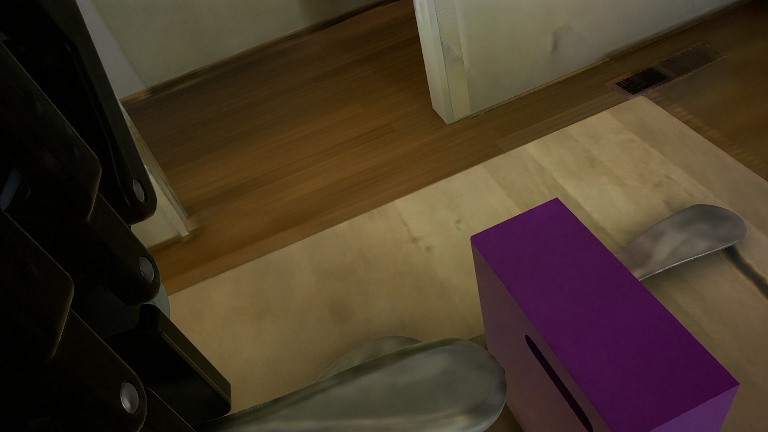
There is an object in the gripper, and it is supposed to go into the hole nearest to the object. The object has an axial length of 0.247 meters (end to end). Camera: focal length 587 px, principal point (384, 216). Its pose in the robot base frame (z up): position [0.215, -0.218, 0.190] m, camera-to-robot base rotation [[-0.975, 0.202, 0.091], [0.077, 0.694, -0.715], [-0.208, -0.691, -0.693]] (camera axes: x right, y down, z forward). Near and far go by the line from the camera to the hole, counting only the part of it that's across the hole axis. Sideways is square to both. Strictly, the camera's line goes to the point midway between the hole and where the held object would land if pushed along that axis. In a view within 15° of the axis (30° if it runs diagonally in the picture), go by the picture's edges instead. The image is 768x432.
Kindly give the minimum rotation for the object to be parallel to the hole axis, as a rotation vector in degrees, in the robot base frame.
[-2, 7, 9]
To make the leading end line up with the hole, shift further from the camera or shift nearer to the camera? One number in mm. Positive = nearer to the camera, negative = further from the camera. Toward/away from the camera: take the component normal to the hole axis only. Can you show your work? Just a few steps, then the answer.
Leading end at (503, 372), hole at (556, 381)
Gap along the axis ≈ 8.5 mm
Pushed straight in, it lands at (534, 356)
Its miss has a component of 7.6 px further from the camera
Scale that way ≈ 1.1 px/mm
Offset = 7.6 / 1.1 = 6.9 mm
So: 6.9
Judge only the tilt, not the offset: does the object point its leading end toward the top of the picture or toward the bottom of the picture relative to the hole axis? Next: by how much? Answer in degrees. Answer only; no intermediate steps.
down, 11 degrees
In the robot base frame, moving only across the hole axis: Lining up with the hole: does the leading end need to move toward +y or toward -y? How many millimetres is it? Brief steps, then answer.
Move toward the bottom of the picture ≈ 6.9 mm, along [-0.27, 0.86, -0.44]
Move further from the camera ≈ -6.9 mm, along [0.13, -0.42, -0.90]
y: 6.9 × 0.86 + -6.9 × -0.42 = 8.8 mm
So: +y, 8.8 mm
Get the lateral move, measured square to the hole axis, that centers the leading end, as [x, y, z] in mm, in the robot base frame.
[-2.7, 8.8, 3.2]
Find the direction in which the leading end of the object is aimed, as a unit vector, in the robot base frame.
[-0.98, -0.14, -0.13]
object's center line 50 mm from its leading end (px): (296, 422)
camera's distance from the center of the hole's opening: 14.3 cm
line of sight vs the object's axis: 77 degrees
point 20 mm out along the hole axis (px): (478, 420)
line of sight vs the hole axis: 75 degrees
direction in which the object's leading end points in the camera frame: [0.97, -0.21, 0.10]
